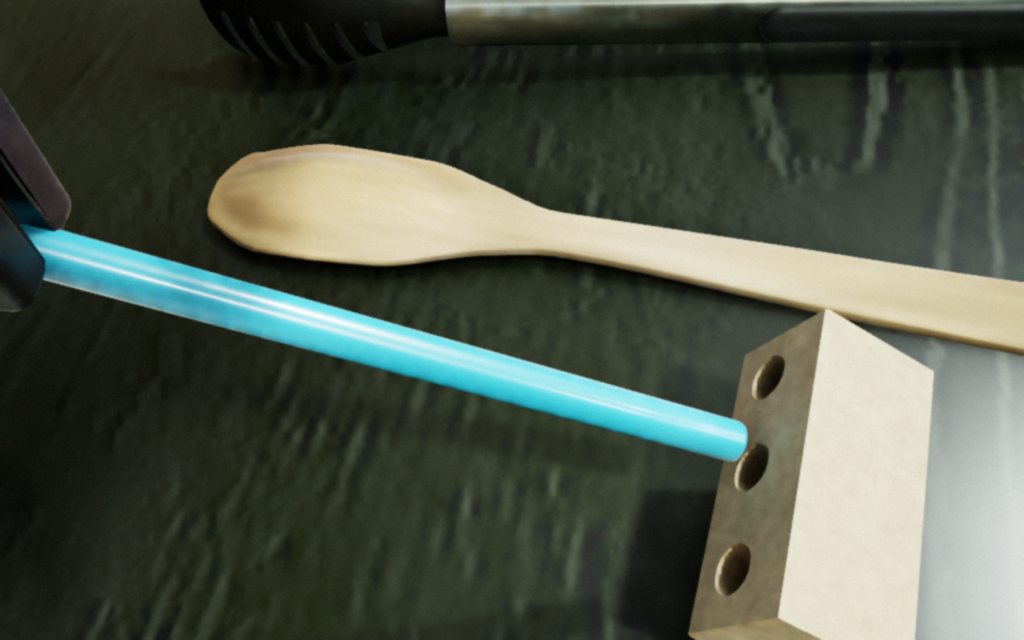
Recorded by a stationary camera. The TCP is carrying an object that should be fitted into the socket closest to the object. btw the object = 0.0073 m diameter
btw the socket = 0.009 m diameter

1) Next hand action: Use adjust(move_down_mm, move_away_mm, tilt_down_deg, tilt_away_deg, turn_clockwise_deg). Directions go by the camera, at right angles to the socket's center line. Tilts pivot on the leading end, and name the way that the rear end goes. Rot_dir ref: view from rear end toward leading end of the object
adjust(2.7, -2.8, -11, 5, 0)
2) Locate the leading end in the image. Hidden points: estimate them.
[737, 442]
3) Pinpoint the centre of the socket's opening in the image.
[751, 467]
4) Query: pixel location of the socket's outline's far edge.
[739, 460]
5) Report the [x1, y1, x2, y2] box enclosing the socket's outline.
[734, 443, 768, 491]
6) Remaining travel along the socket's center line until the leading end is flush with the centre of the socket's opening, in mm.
2.9 mm
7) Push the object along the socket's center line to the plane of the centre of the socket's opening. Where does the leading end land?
[751, 449]
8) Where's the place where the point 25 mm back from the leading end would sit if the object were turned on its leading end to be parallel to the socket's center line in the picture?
[616, 377]
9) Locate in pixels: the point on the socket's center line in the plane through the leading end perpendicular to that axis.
[737, 459]
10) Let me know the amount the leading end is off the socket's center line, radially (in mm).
3.9
